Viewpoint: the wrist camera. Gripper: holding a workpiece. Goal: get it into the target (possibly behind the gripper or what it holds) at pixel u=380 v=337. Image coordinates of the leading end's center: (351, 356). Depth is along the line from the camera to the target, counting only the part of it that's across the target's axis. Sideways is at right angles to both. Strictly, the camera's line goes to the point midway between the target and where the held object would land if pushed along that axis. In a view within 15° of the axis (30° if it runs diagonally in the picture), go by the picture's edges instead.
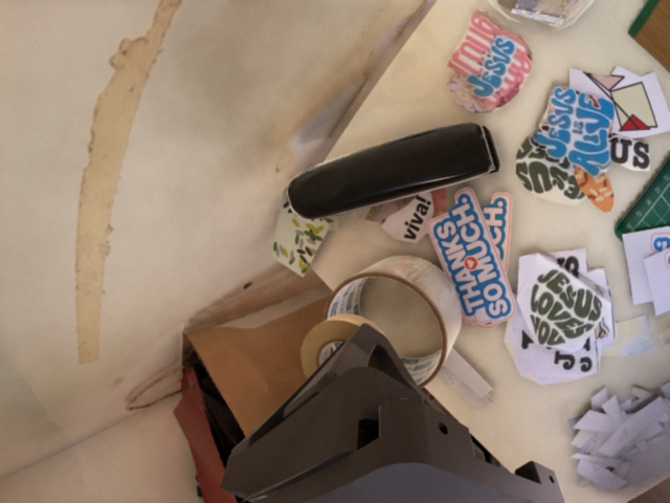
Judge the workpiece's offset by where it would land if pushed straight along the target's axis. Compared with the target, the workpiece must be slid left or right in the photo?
Right
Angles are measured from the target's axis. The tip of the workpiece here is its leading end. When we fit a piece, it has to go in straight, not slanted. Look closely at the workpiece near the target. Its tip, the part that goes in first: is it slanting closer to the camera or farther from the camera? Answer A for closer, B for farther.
B
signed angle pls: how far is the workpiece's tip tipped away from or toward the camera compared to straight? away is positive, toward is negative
+8°
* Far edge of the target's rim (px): (346, 369)
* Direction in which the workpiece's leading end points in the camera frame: [0.44, -0.08, 0.89]
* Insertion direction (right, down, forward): [0.52, -0.19, 0.83]
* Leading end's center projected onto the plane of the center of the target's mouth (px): (375, 333)
